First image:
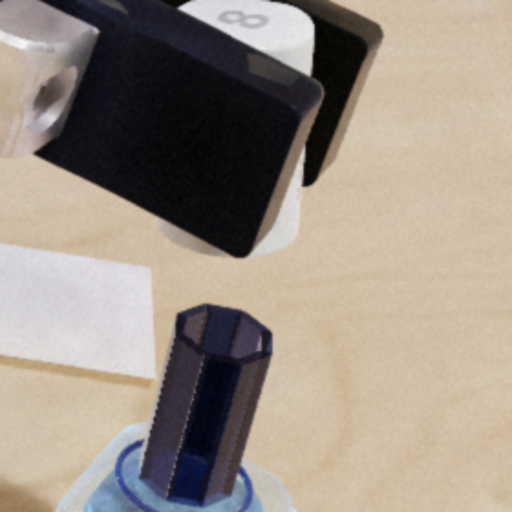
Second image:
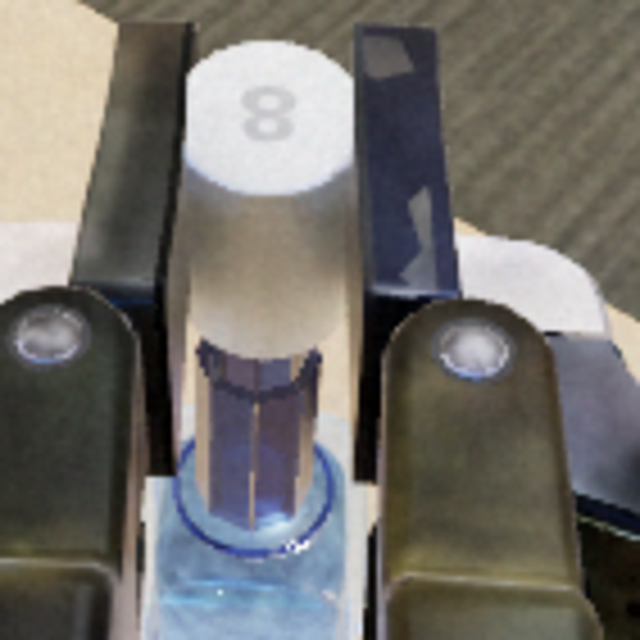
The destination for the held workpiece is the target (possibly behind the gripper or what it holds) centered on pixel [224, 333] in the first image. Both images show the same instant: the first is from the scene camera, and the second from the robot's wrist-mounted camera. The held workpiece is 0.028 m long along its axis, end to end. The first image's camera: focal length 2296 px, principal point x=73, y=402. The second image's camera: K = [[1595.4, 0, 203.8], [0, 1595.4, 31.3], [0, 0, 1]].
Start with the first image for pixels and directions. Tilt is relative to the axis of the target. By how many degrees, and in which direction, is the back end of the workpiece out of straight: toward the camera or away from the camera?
3°, away from the camera
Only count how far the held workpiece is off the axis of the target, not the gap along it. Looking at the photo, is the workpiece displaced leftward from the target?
Yes
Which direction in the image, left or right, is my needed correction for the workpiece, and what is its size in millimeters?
Right, 3.2 mm
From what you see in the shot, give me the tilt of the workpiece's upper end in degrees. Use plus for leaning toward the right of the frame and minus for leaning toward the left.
-9°
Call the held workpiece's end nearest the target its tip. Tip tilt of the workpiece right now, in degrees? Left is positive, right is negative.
-9°
